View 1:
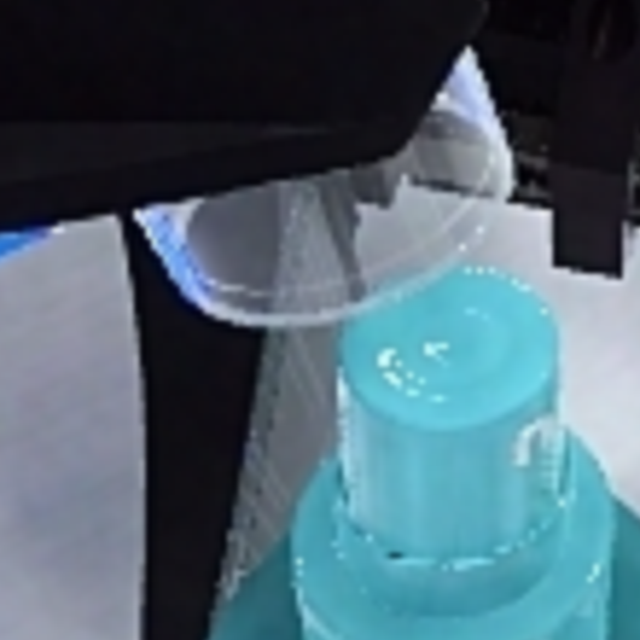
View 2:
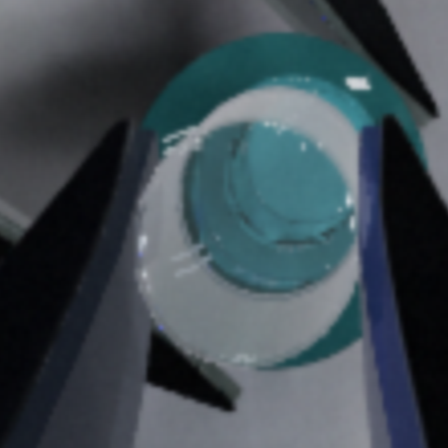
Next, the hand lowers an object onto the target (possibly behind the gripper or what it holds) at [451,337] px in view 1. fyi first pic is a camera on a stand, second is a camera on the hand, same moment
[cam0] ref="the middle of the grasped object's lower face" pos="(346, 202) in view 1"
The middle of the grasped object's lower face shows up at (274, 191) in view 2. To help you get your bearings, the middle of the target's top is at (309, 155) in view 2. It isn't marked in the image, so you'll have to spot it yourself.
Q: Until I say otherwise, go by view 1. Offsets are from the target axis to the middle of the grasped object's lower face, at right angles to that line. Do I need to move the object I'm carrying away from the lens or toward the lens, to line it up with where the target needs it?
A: I need to move it toward the lens.

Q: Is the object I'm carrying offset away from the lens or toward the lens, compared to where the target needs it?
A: It's offset away from the lens.

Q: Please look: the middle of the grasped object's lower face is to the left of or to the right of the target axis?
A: left

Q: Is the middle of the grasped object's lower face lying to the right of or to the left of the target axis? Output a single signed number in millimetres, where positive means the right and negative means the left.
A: -5.5
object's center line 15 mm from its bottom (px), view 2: (259, 217)
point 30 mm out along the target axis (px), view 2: (337, 122)
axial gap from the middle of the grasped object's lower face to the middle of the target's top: 10.4 mm
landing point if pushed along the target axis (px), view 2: (269, 198)
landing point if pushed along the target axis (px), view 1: (361, 315)

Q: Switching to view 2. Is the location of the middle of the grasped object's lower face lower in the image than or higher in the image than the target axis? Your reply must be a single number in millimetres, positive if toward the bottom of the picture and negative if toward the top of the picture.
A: 4.5

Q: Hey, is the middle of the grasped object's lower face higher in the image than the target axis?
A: no

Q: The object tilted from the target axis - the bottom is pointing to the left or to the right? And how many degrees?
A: 8 degrees right

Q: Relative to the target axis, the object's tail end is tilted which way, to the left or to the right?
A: left
